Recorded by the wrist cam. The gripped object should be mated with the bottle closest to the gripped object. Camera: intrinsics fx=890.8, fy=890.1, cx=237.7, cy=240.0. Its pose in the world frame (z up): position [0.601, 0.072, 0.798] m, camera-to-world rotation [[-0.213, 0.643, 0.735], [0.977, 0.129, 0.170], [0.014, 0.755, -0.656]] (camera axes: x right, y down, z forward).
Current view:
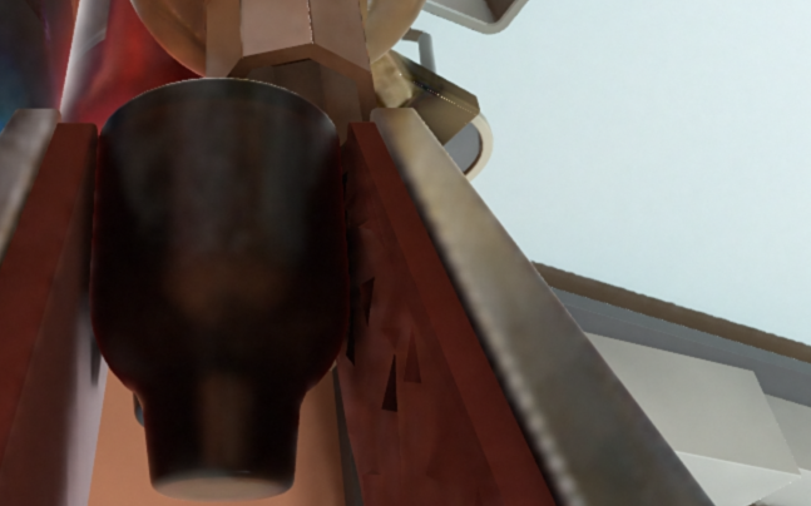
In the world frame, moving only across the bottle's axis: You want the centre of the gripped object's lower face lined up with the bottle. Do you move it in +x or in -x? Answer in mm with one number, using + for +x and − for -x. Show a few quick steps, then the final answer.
Move right ≈ 6.3 mm, along [-0.26, 0.97, 0.00]
Move away from the camera ≈ 0.9 mm, along [0.97, 0.26, 0.00]
x: 6.3 × -0.26 + 0.9 × 0.97 = -0.8 mm
Answer: -0.8
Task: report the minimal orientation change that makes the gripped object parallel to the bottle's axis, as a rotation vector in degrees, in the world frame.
[3, -14, 0]
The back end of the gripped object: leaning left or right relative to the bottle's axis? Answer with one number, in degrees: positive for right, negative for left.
-1
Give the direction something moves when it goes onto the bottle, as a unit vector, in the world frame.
[0.00, 0.00, -1.00]
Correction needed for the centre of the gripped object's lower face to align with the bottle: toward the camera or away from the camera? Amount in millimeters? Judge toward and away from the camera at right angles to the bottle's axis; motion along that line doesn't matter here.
away, 0.9 mm
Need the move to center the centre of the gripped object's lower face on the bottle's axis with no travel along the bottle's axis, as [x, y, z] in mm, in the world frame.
[-0.8, 6.3, 0.0]
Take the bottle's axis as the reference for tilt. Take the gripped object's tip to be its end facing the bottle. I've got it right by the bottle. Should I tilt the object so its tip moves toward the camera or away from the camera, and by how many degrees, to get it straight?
Tip away from the camera, 14°
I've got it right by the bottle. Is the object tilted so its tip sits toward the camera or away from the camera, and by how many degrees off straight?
Tip toward the camera, 14°
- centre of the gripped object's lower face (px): (219,148)
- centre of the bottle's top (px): (293,115)
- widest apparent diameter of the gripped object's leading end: 242 px
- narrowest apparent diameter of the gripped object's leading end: 132 px
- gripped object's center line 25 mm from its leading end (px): (221,459)
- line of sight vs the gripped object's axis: 57 deg
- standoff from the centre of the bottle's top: 4.7 mm
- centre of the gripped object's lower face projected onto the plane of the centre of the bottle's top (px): (219,110)
